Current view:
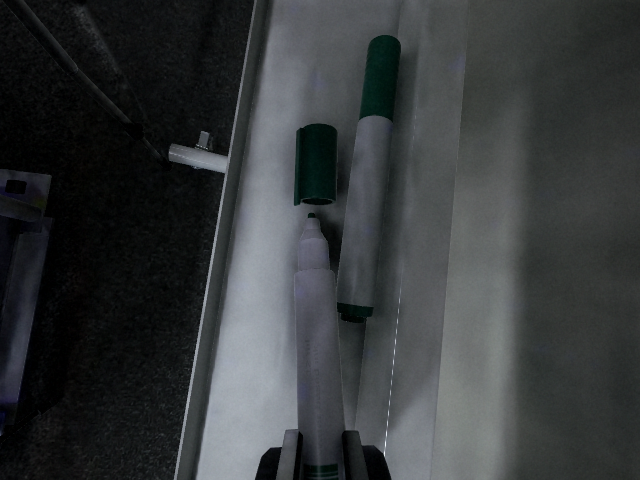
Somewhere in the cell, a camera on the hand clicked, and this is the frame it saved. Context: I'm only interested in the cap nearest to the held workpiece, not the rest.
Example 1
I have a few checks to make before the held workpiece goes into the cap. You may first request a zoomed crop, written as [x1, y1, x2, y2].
[250, 150, 360, 260]
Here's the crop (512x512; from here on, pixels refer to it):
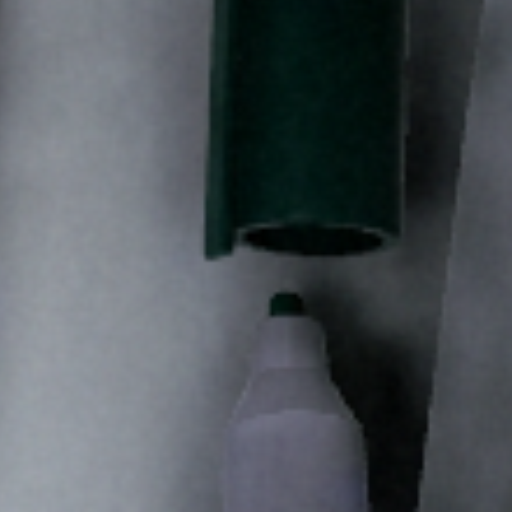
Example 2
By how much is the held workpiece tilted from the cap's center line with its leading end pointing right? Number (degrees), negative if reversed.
-4
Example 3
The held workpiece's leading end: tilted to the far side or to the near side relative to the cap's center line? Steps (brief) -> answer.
If it were straight, the held workpiece would be seen about 80° from end-on
It's seen about 61° from end-on
Its rear end leans 80 - 61 = 19° to the near side, so its leading end points to the far side
Final answer: far side
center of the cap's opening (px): [313, 240]
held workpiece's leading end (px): [285, 294]
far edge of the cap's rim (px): [312, 254]
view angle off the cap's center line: 78°
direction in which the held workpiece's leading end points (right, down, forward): [-0.05, -0.91, 0.40]
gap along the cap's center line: 4.7 mm
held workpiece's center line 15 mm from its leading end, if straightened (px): [280, 442]
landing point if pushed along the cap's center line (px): [287, 248]
